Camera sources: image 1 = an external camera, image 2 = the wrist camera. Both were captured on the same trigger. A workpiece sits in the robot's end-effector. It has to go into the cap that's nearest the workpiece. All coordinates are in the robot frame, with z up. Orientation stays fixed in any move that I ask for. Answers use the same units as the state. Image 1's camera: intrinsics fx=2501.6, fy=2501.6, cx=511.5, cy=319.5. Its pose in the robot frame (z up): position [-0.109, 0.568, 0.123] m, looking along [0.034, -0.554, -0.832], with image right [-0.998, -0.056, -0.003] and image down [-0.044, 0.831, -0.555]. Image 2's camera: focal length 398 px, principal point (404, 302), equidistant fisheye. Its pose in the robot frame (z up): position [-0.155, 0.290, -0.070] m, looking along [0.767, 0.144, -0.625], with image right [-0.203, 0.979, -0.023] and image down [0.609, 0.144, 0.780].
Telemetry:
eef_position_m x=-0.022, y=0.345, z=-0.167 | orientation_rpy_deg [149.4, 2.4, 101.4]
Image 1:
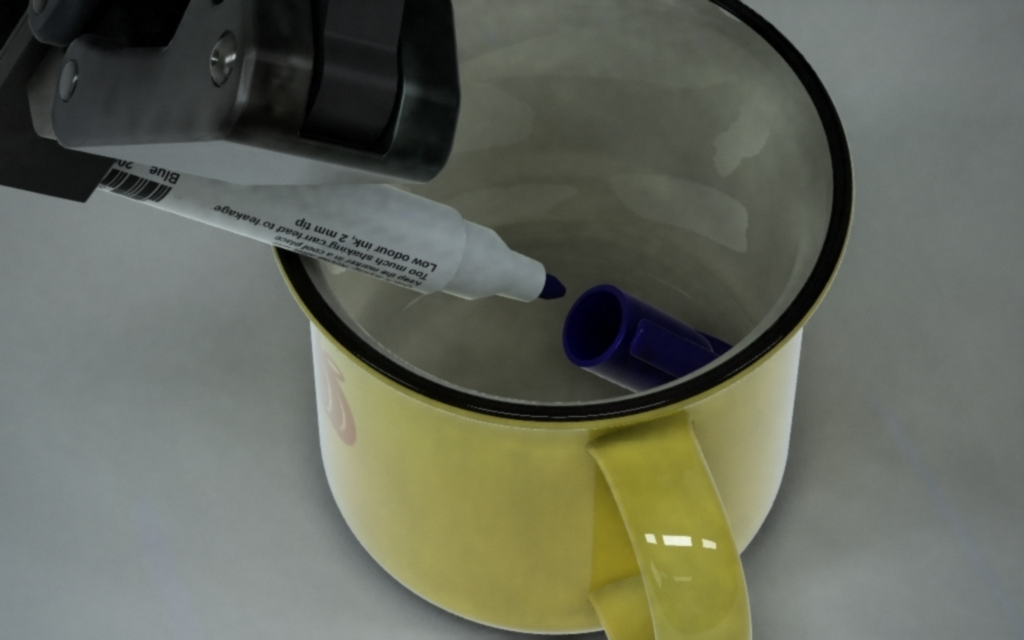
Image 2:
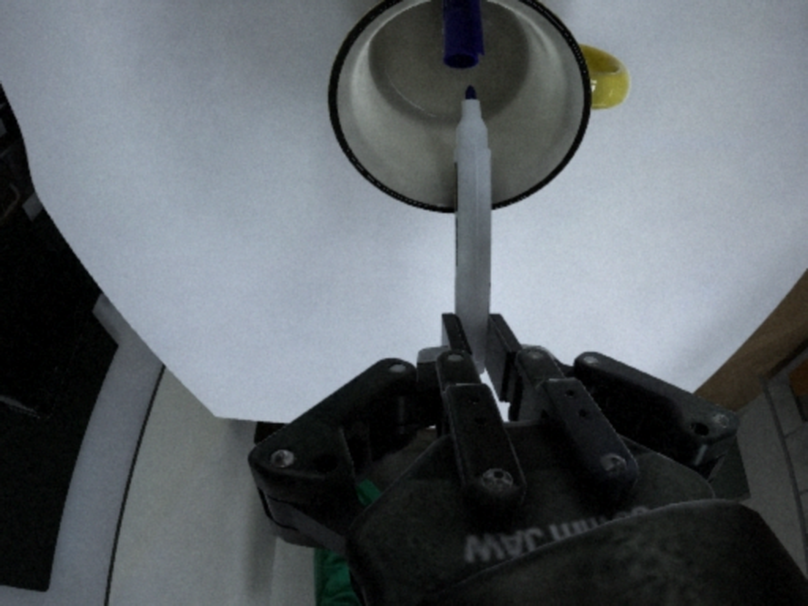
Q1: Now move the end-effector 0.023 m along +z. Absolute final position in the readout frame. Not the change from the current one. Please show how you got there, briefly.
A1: Now at x=-0.022, y=0.345, z=-0.167
Move by x=0.000, y=0.000, z=0.023
x: -0.022 + 0.000 = -0.022
y: 0.345 + 0.000 = 0.345
z: -0.167 + 0.023 = -0.144
Answer: x=-0.022, y=0.345, z=-0.144
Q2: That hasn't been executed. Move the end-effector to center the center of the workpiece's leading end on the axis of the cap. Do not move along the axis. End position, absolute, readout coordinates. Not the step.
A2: x=-0.017, y=0.343, z=-0.171
